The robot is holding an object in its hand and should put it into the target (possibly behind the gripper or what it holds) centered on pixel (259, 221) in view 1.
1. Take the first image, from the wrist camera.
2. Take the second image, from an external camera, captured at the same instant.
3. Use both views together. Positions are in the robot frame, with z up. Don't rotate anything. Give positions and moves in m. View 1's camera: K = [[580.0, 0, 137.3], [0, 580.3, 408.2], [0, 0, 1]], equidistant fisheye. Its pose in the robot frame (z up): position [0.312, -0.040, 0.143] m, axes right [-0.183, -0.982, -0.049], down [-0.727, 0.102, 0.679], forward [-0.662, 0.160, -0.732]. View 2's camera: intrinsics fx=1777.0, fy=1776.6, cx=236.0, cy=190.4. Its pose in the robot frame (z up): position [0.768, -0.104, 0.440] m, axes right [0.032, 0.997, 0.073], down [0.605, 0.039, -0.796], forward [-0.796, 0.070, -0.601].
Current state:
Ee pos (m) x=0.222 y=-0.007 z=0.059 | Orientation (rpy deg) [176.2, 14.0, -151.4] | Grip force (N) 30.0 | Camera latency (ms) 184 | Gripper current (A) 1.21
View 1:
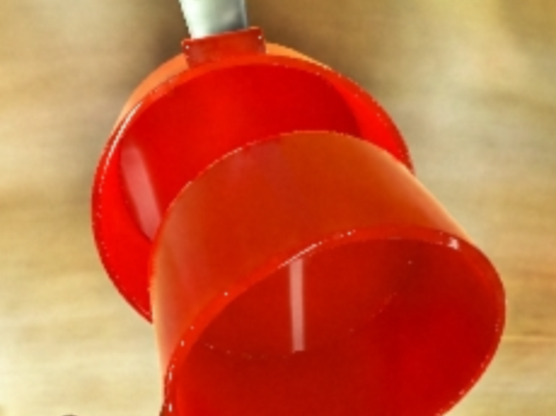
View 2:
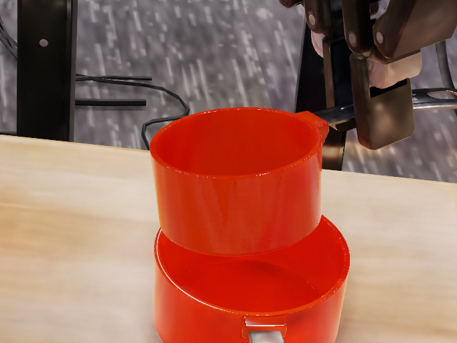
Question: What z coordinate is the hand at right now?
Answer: 0.059 m

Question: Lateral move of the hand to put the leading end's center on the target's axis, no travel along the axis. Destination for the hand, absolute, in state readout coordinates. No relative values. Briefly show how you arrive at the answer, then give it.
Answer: Now at x=0.222 y=-0.007 z=0.059
Move by x=0.004 y=0.005 z=0.000
x: 0.222 + 0.004 = 0.226
y: -0.007 + 0.005 = -0.002
z: 0.059 + 0.000 = 0.059
=> x=0.226 y=-0.002 z=0.059
